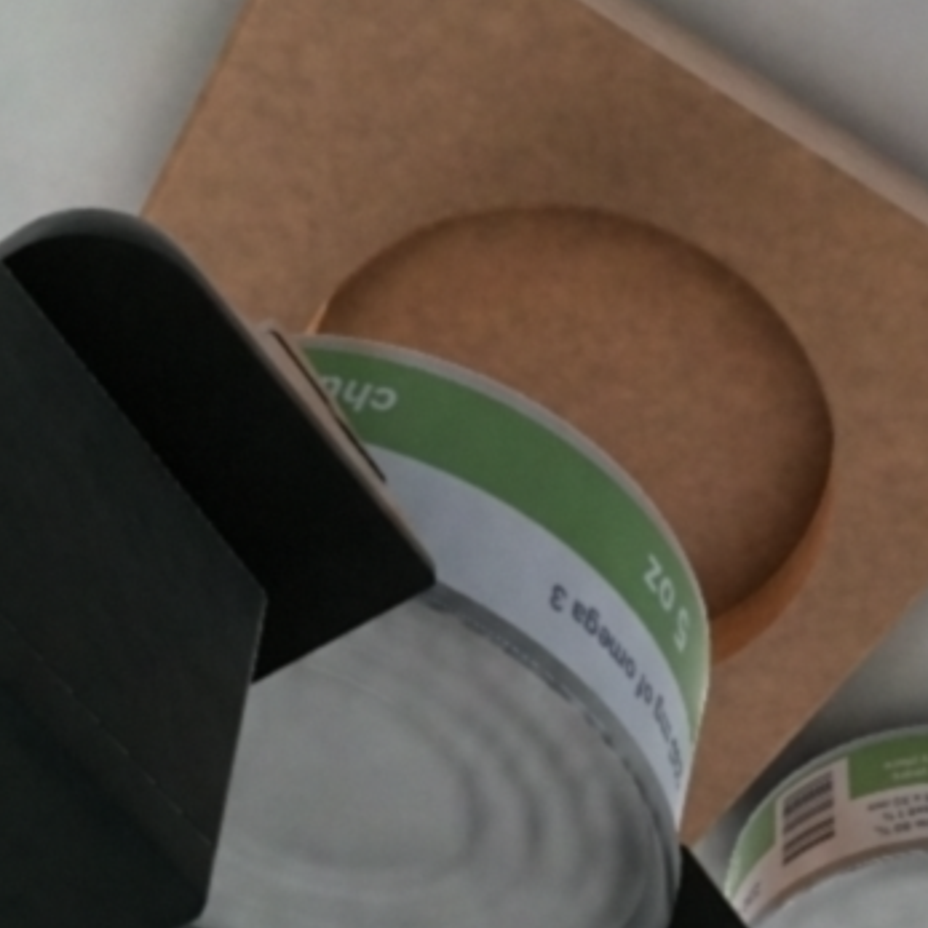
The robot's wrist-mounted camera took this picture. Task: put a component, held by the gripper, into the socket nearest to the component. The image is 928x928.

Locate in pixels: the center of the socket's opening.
(552, 469)

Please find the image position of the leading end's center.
(387, 585)

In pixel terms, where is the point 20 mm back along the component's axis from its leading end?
(334, 708)

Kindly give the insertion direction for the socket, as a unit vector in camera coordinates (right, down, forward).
[0.15, -0.43, 0.89]

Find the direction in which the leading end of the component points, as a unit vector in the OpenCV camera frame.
[0.24, -0.62, 0.74]

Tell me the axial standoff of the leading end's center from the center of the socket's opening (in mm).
43.9

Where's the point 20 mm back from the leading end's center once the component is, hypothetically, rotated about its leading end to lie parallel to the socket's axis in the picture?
(346, 679)

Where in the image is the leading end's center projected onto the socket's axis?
(504, 634)

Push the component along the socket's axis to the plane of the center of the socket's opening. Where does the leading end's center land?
(454, 428)

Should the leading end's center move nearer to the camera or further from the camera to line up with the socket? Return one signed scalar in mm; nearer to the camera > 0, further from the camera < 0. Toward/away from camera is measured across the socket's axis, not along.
-1.0

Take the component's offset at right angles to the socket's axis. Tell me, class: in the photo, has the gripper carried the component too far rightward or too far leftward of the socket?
It has carried it too far leftward.

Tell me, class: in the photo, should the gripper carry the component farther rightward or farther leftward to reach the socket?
It should carry it farther rightward.

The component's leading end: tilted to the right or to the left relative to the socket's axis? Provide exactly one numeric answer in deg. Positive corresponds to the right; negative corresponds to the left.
1

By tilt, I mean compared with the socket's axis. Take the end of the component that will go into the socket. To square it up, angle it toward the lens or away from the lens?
Away from the lens

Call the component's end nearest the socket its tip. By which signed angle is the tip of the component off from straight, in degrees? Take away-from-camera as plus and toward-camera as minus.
-15°

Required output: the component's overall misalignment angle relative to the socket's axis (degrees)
15
